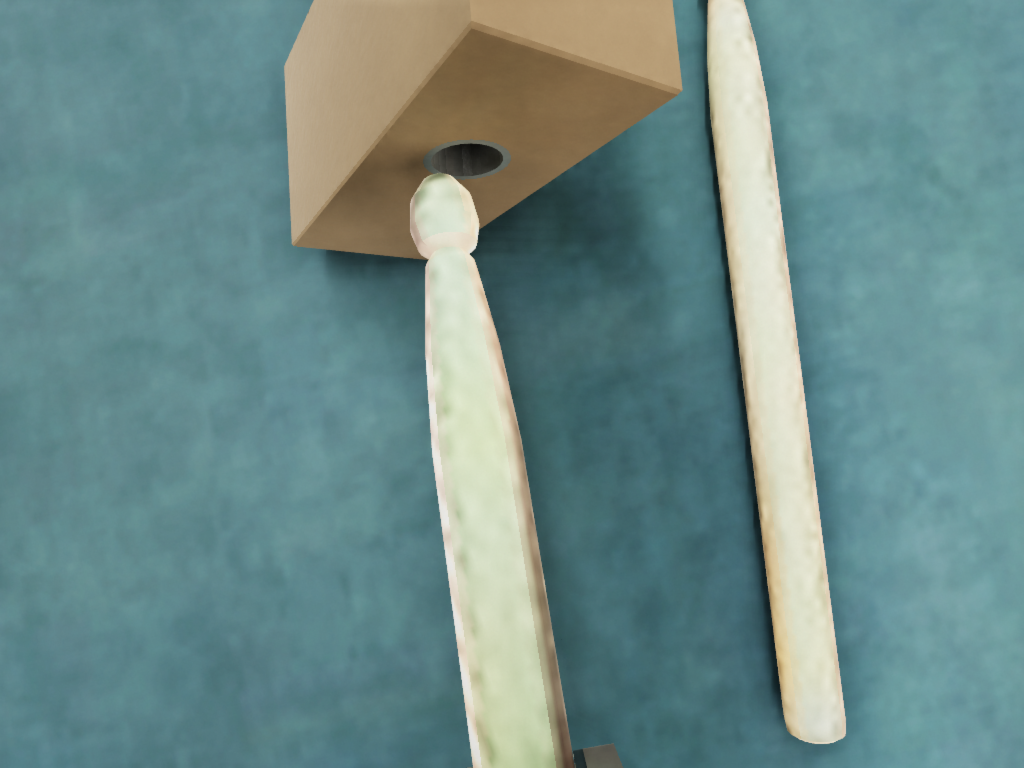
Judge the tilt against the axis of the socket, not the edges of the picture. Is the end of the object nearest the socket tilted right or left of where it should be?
left

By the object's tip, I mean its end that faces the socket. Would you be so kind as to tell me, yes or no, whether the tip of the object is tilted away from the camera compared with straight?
Yes

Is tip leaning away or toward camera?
away

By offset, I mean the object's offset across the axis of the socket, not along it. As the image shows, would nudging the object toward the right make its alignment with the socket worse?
No

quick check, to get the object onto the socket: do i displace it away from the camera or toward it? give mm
away from the camera, 3 mm

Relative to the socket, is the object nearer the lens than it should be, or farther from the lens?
Nearer
